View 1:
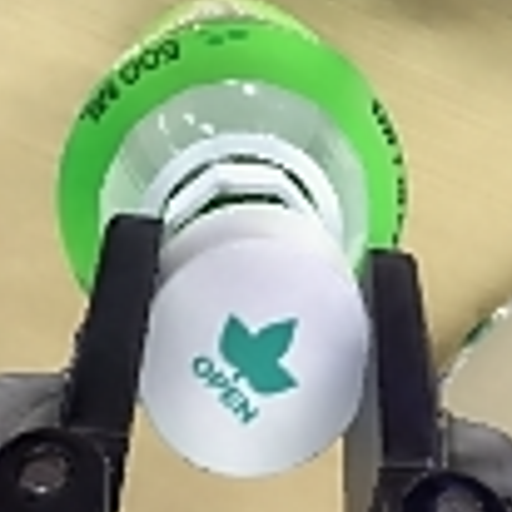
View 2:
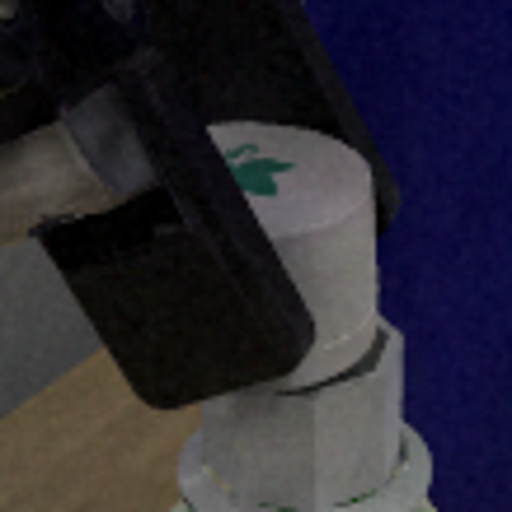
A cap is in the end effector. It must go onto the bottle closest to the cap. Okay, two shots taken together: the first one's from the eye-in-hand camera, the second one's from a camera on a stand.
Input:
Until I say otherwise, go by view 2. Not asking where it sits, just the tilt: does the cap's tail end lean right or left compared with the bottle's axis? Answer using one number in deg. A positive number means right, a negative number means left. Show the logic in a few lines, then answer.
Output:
Leading end at (252, 328)
20 mm back along its center line: (245, 179)
If it were straight, that would be at (246, 180)
The difference has a component of 1.0 px left
At about 8.83 px/mm, that's 1.0 / 8.83 = 0.1 mm
Its tail end leans asin(0.1 / 20) = 0° that way
Answer: 0
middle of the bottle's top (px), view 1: (243, 265)
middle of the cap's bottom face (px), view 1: (250, 309)
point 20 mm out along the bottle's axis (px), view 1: (246, 304)
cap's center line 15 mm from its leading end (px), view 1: (253, 343)
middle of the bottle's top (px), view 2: (300, 342)
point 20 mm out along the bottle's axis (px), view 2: (296, 196)
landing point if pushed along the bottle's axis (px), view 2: (253, 343)
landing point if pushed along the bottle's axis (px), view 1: (250, 305)
